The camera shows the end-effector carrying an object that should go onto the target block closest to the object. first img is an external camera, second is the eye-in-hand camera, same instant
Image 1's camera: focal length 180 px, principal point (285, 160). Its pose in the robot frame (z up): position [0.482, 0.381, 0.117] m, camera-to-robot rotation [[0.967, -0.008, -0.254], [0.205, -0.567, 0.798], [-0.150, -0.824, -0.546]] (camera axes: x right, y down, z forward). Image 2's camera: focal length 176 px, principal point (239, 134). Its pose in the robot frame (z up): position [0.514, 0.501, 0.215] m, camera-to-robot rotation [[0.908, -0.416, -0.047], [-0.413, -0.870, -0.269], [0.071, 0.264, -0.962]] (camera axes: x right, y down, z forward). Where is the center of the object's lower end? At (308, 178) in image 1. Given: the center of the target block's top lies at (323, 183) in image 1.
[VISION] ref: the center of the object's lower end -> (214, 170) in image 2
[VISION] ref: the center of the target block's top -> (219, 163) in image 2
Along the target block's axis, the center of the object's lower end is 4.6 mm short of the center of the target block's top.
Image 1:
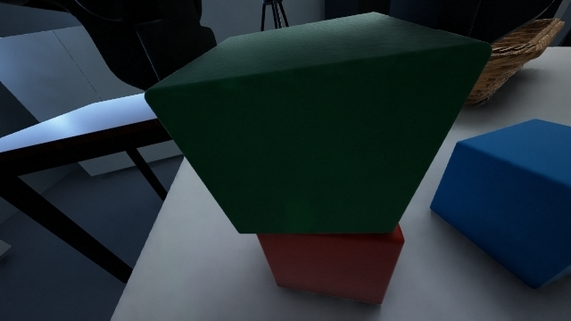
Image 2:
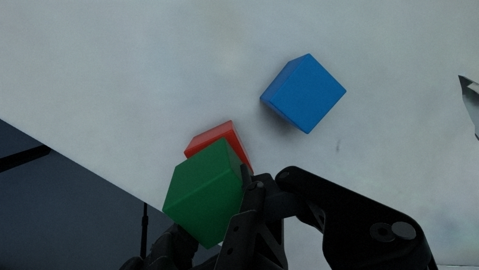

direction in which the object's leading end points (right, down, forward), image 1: [0.15, 0.73, 0.67]
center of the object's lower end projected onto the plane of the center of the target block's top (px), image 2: (215, 168)
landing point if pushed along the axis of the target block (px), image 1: (309, 186)
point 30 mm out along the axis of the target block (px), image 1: (320, 117)
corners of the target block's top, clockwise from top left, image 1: (281, 153), (375, 152), (407, 242), (251, 227)
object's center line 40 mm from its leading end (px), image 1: (300, 81)
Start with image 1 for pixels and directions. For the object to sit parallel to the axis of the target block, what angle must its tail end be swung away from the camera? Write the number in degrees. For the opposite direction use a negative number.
9
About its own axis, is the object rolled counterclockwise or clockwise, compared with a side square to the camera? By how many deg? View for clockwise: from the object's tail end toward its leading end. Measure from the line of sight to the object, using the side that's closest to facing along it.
clockwise, 2°
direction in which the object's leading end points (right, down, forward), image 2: [-0.16, -0.38, 0.91]
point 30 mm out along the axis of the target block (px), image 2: (218, 180)
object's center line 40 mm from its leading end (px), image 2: (216, 203)
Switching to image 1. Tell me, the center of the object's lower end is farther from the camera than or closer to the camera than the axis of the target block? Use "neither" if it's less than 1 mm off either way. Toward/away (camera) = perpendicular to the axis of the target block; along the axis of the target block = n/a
closer
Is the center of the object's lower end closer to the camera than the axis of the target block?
yes
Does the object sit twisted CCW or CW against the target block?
It sits twisted 7° CCW.
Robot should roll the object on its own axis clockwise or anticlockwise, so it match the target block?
clockwise
